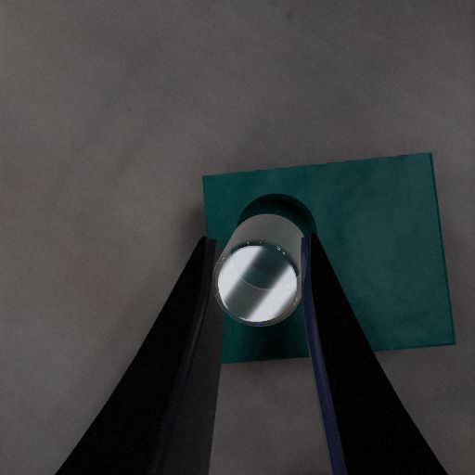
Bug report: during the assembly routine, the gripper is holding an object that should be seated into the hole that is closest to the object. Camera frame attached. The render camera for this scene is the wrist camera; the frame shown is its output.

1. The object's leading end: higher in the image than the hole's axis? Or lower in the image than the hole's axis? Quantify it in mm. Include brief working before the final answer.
Leading end at (267, 253), hole at (276, 233)
Gap along the axis ≈ 6.4 mm
Pushed straight in, it lands at (267, 254)
Its miss has a component of 21.0 px down in the image
Scale that way ≈ 3.7 px/mm
Offset = 21.0 / 3.7 = 5.7 mm
Final answer: Lower, 5.7 mm
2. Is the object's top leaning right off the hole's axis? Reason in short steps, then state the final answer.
Leading end at (267, 253)
20 mm back along its center line: (259, 277)
If it were straight, that would be at (267, 248)
The difference has a component of 8.5 px left
At about 4.59 px/mm, that's 8.5 / 4.59 = 1.9 mm
Its top leans asin(1.9 / 20) = 5° that way, so its leading end points right
Final answer: No
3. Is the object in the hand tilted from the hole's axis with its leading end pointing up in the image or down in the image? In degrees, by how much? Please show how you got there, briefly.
Leading end at (267, 253)
20 mm back along its center line: (259, 277)
If it were straight, that would be at (267, 248)
The difference has a component of 28.5 px down in the image
At about 4.59 px/mm, that's 28.5 / 4.59 = 6.2 mm
Its top leans asin(6.2 / 20) = 18° that way, so its leading end points up in the image
Final answer: Up, 18°
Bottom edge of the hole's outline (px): (276, 273)
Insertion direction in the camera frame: [0.06, 0.08, 0.99]
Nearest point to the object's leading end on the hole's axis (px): (276, 231)
